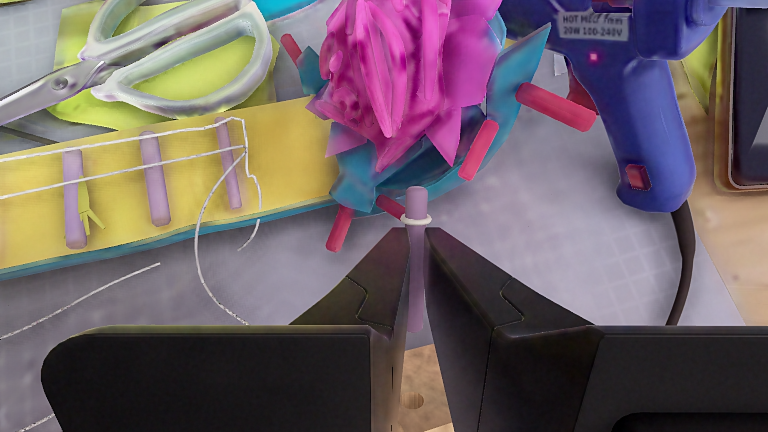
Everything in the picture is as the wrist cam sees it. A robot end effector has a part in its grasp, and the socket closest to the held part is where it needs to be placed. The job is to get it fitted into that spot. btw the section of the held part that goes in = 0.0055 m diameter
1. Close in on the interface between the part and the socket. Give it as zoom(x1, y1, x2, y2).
zoom(260, 150, 540, 430)
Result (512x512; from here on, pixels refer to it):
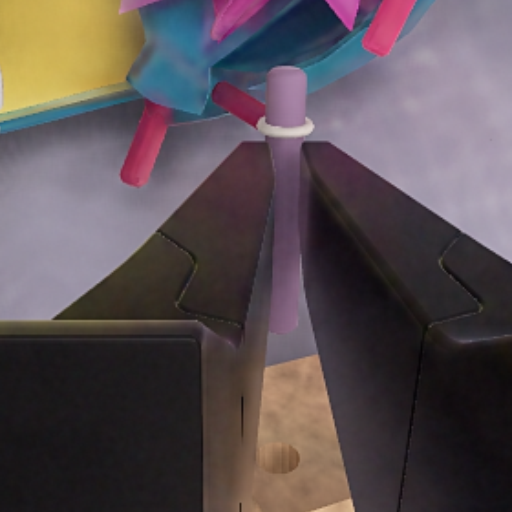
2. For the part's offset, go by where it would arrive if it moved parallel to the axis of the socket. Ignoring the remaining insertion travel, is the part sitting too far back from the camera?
No.
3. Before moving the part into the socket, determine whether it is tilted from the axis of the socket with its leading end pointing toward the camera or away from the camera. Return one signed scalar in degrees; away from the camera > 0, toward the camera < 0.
-2
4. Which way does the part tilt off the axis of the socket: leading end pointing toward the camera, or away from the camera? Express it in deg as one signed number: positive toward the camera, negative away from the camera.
2
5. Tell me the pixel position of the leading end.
[279, 327]
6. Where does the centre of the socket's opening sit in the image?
[277, 457]
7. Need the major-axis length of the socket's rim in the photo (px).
44 px
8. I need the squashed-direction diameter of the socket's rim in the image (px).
32 px
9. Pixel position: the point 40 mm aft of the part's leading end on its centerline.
[286, 69]
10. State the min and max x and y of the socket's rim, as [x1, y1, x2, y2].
[256, 442, 299, 474]
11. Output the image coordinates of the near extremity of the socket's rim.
[277, 474]
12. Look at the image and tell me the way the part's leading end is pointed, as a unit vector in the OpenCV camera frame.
[0.00, 0.96, 0.29]
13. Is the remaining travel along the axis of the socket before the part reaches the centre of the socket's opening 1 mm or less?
no
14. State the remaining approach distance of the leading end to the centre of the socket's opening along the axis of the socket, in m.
0.026 m
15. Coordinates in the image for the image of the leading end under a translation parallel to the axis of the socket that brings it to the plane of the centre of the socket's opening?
[277, 465]
